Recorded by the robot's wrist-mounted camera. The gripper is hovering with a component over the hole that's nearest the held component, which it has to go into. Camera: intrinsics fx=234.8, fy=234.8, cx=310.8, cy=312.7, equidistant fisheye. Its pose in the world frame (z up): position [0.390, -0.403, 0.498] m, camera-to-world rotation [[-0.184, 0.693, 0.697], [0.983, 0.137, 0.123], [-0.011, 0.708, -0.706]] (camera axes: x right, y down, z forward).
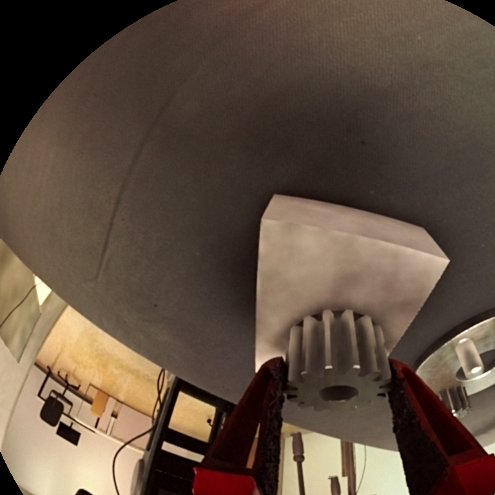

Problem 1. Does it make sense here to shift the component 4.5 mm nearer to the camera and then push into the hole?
No. That move goes the wrong way. Shift the component 4.5 mm further from the camera. Then push it straight in.
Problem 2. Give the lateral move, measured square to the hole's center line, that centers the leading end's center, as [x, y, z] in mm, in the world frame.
[4.3, 1.3, 0.0]
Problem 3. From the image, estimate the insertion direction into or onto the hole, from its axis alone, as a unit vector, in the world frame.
[0.00, 0.00, -1.00]
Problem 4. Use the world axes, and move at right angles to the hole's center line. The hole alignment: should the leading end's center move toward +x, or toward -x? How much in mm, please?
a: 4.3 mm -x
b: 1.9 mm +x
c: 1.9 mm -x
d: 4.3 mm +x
d
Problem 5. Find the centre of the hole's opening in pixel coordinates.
(335, 343)
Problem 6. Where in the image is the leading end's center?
(335, 342)
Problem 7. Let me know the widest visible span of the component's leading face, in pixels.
94
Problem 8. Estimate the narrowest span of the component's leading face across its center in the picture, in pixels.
58
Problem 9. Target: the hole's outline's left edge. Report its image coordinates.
(288, 346)
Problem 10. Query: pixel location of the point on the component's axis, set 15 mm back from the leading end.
(337, 371)
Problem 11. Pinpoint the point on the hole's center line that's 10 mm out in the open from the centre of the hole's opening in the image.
(336, 361)
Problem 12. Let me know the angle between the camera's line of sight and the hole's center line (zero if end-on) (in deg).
52.7
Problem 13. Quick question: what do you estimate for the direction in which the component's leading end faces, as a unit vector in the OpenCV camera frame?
[0.02, -0.72, 0.69]
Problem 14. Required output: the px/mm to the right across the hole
2.2
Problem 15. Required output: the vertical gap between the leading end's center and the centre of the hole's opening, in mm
2.6
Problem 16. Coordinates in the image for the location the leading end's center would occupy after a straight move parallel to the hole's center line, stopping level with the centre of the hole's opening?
(335, 337)
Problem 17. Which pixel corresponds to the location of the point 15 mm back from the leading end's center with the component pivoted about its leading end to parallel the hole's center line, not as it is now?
(337, 371)
